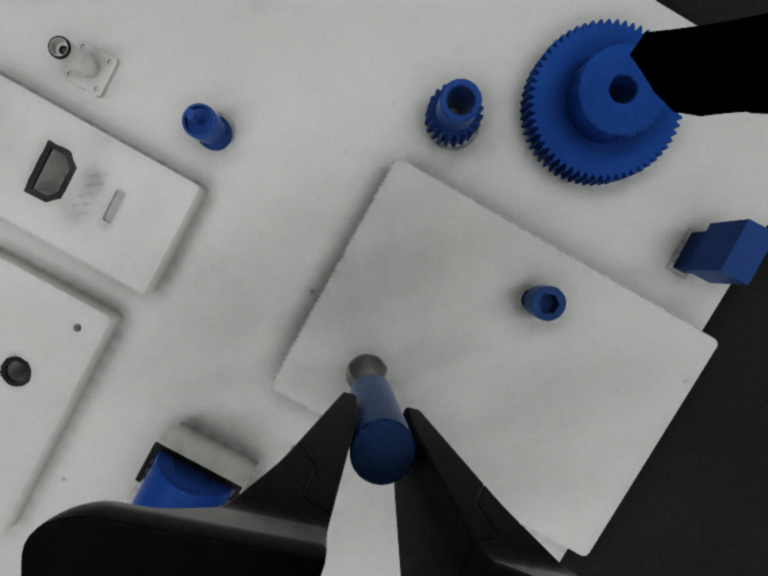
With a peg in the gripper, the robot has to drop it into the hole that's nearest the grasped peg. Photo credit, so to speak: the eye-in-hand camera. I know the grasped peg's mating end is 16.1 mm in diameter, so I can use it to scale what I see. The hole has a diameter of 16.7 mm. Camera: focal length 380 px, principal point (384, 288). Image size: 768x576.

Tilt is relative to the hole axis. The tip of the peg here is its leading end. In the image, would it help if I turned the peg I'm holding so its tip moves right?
Yes
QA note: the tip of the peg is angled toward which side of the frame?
Left
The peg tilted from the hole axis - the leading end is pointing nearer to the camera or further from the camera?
further
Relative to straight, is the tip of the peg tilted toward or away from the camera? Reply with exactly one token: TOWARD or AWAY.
AWAY
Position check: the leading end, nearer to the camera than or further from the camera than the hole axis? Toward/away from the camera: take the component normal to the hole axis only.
further
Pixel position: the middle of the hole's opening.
(366, 374)
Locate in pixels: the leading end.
(370, 394)
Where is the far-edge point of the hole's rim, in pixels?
(364, 395)
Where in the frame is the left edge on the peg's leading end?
(349, 393)
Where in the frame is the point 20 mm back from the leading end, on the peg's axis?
(374, 412)
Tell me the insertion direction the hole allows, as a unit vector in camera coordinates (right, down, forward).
[0.00, -0.06, 1.00]
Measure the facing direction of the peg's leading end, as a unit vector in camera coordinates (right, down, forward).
[-0.09, 0.01, 1.00]
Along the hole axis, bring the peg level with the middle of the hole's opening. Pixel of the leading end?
(371, 383)
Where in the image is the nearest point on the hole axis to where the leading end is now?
(365, 385)
